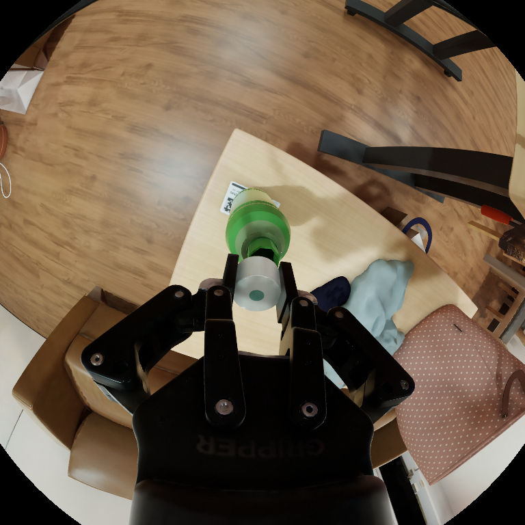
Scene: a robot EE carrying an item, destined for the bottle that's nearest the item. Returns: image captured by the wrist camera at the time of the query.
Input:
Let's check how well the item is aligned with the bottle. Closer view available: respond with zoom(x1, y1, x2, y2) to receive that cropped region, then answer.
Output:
zoom(210, 240, 310, 340)
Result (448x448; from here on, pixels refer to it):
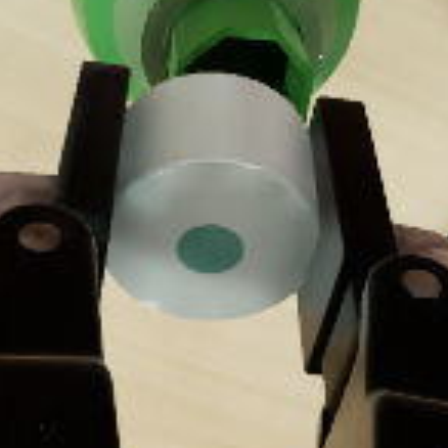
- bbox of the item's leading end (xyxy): [110, 69, 310, 227]
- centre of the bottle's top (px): (242, 94)
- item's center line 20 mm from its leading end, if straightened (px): (221, 226)
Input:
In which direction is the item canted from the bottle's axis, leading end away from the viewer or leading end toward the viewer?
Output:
toward
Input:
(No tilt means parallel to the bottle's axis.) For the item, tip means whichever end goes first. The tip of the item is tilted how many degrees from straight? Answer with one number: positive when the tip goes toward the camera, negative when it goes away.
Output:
+9°
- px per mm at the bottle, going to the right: 6.0
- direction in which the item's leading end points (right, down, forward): [-0.01, -0.58, 0.81]
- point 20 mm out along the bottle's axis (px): (255, 152)
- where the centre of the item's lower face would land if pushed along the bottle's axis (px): (203, 99)
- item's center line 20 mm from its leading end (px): (210, 246)
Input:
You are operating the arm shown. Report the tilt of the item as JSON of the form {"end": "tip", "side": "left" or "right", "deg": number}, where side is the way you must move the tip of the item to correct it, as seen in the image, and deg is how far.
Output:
{"end": "tip", "side": "left", "deg": 6}
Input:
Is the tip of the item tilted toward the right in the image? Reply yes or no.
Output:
yes
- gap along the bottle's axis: 18.7 mm
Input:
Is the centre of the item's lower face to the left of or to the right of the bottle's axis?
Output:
left
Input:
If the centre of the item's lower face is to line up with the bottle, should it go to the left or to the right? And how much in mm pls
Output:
right, 6.6 mm
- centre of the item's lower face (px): (211, 153)
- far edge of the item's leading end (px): (227, 226)
